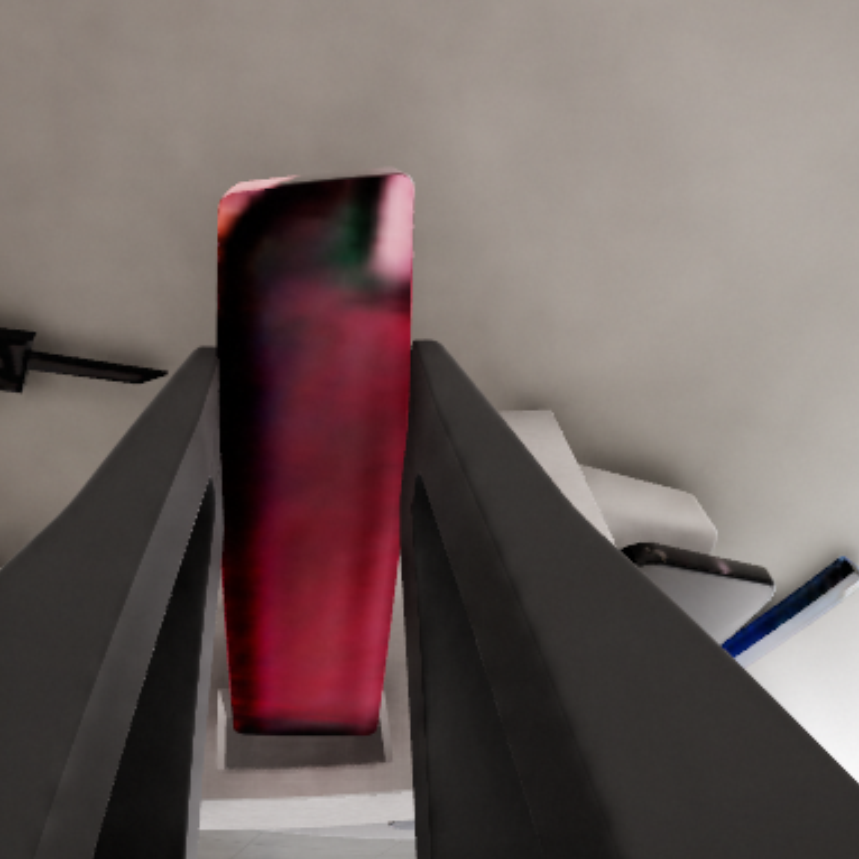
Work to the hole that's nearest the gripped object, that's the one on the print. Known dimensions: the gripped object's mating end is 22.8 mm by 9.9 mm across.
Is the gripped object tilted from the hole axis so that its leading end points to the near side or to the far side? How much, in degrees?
14° to the near side
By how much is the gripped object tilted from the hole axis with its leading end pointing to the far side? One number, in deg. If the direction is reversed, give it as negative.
-14
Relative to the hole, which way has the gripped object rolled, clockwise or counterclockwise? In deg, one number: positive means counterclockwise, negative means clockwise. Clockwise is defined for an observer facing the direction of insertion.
-3
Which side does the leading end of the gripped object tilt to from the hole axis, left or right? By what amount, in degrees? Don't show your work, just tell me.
2° left
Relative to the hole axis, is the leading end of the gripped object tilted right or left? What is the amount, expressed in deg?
2° left
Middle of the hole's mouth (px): [302, 726]
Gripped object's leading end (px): [305, 715]
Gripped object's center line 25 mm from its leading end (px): [304, 599]
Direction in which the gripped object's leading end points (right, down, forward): [-0.03, 0.92, 0.40]
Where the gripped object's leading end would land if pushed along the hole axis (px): [305, 724]
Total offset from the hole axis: 0.5 mm
